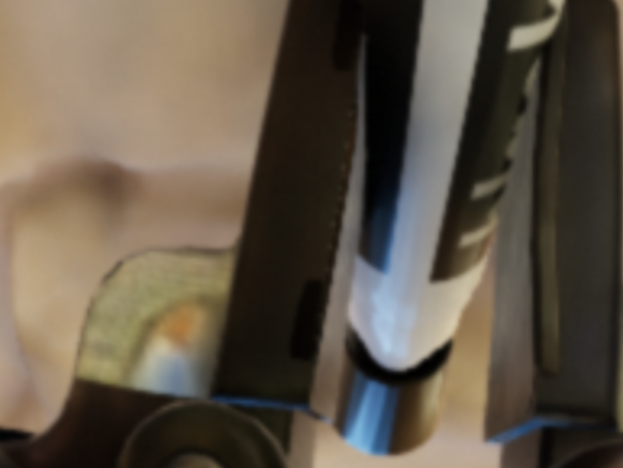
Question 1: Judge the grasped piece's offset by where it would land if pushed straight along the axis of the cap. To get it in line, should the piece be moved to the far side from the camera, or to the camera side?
To the far side from the camera, 1.8 mm.
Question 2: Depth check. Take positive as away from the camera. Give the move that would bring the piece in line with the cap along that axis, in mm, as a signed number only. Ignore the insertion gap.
+1.8
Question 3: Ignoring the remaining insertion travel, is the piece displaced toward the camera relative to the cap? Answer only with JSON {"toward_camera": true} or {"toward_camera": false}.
{"toward_camera": true}
